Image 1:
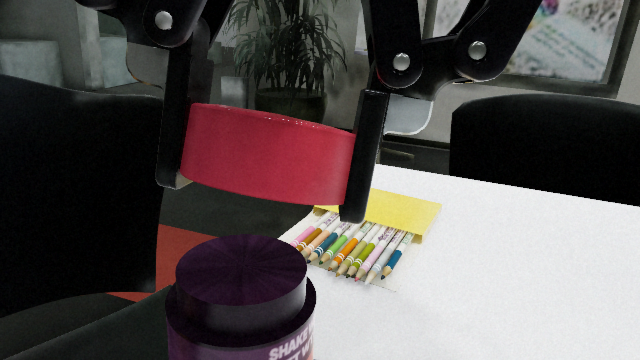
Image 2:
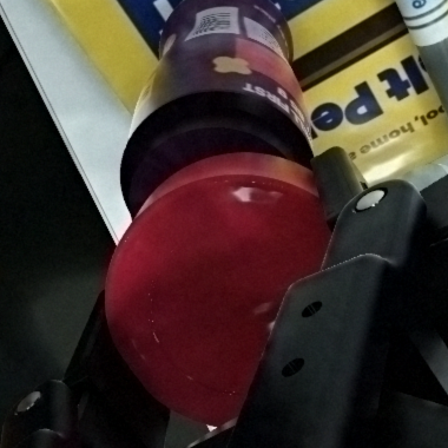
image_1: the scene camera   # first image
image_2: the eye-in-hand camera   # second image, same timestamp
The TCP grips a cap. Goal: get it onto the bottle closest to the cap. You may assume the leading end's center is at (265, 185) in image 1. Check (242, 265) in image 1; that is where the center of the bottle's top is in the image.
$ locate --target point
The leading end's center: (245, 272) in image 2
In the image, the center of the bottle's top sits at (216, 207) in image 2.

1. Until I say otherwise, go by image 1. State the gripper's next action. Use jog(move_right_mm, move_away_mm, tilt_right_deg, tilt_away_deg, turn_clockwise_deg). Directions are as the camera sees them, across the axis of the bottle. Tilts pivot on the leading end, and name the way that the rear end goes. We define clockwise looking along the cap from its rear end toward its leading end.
jog(-6.9, 3.0, -10, -14, 0)
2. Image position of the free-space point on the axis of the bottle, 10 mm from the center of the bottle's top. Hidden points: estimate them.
(242, 238)
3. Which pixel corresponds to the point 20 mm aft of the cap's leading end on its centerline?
(277, 119)
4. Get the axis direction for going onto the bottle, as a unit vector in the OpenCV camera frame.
[-0.06, 0.93, 0.36]
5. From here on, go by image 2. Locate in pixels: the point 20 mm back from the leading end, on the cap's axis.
(239, 311)
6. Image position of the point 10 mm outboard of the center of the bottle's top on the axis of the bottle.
(214, 230)
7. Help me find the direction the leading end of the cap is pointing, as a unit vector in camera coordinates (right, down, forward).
[0.12, -0.28, 0.95]
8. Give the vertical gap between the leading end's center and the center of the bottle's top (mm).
29 mm
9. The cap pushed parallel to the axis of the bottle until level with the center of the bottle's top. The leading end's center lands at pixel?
(245, 197)
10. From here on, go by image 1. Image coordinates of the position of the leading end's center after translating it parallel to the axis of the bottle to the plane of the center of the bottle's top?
(264, 269)
